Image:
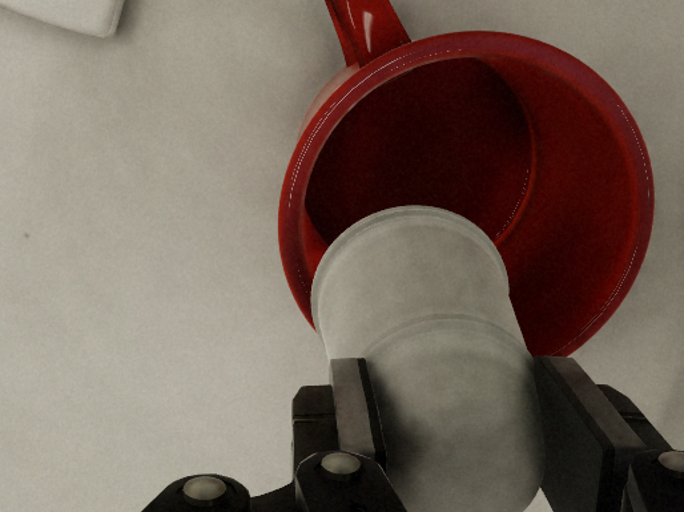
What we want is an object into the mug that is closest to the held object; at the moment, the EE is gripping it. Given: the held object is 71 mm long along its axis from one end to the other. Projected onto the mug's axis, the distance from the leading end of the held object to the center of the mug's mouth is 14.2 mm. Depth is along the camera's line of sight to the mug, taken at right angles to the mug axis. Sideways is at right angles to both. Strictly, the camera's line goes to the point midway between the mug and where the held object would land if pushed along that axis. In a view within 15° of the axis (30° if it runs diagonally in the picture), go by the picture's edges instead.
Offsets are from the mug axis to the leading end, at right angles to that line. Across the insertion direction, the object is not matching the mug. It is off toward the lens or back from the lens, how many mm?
Back from the lens, 2.6 mm.
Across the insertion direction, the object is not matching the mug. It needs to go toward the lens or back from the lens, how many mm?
Toward the lens, 2.6 mm.
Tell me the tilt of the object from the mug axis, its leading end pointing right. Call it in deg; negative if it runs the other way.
3.3
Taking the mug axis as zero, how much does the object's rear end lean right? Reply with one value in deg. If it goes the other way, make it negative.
-3.3
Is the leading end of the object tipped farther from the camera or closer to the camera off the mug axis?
Closer
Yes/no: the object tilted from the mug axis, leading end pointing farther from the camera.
No
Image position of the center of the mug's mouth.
(467, 226)
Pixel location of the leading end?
(408, 296)
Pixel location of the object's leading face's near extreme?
(358, 220)
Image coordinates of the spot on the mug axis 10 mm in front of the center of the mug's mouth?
(476, 236)
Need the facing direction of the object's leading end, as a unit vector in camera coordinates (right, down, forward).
[0.01, -0.42, 0.91]
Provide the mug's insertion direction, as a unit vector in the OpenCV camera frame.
[0.01, -0.32, 0.95]
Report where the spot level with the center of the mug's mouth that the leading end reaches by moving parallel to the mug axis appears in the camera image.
(399, 278)
